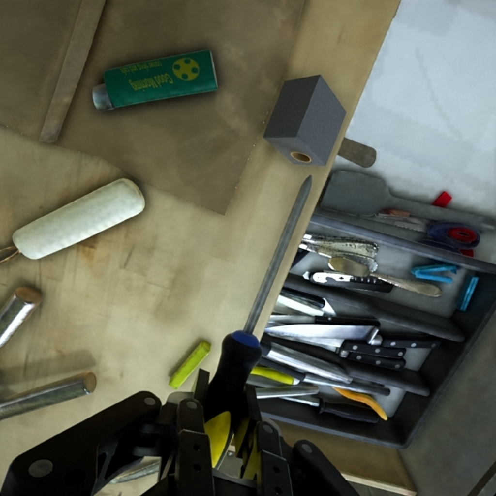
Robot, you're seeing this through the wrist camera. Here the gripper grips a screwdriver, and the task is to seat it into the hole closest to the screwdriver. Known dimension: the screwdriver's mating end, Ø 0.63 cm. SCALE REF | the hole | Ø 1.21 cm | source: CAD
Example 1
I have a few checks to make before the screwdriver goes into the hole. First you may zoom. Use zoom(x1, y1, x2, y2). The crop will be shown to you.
zoom(260, 110, 360, 210)
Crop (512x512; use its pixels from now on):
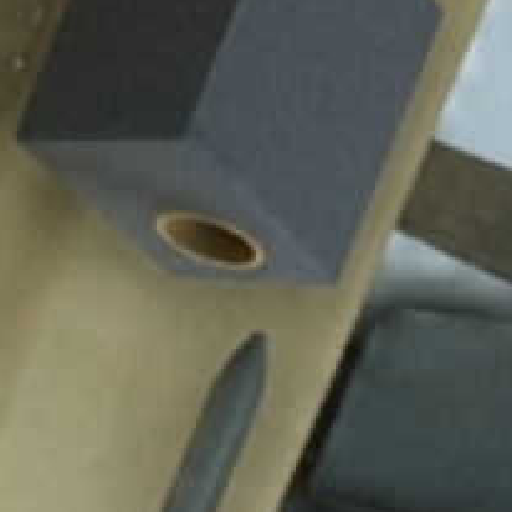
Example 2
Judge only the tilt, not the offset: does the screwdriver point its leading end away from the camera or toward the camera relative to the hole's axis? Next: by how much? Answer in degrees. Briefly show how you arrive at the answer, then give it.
Leading end at (261, 333)
10 mm back along its center line: (229, 411)
If it were straight, that would be at (230, 412)
The difference has a component of 0.0 px toward the camera
At about 2.24 px/mm, that's 0.0 / 2.24 = 0.0 mm
Its tail end leans asin(0.0 / 10) = 0° that way
Answer: 0°
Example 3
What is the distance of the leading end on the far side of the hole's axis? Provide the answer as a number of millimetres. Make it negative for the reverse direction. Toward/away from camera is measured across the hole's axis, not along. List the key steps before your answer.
Leading end at (261, 333), hole at (208, 241)
Gap along the axis ≈ 10.0 mm
Pushed straight in, it lands at (292, 254)
Its miss has a component of 16.2 px toward the camera
Scale that way ≈ 3.09 px/mm
Offset = 16.2 / 3.09 = 5.2 mm
Answer: -5.2
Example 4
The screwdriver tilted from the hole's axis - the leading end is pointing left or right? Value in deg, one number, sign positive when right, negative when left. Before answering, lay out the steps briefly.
Leading end at (261, 333)
10 mm back along its center line: (229, 411)
If it were straight, that would be at (230, 412)
The difference has a component of 0.5 px left
At about 8.59 px/mm, that's 0.5 / 8.59 = 0.1 mm
Its tail end leans asin(0.1 / 10) = 1° that way, so its leading end points right
Answer: 1
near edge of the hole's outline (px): (214, 223)
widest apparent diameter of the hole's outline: 100 px
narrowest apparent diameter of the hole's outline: 36 px
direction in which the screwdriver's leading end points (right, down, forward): [0.37, -0.93, 0.01]
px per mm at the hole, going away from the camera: 3.0
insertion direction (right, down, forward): [0.37, -0.93, 0.01]
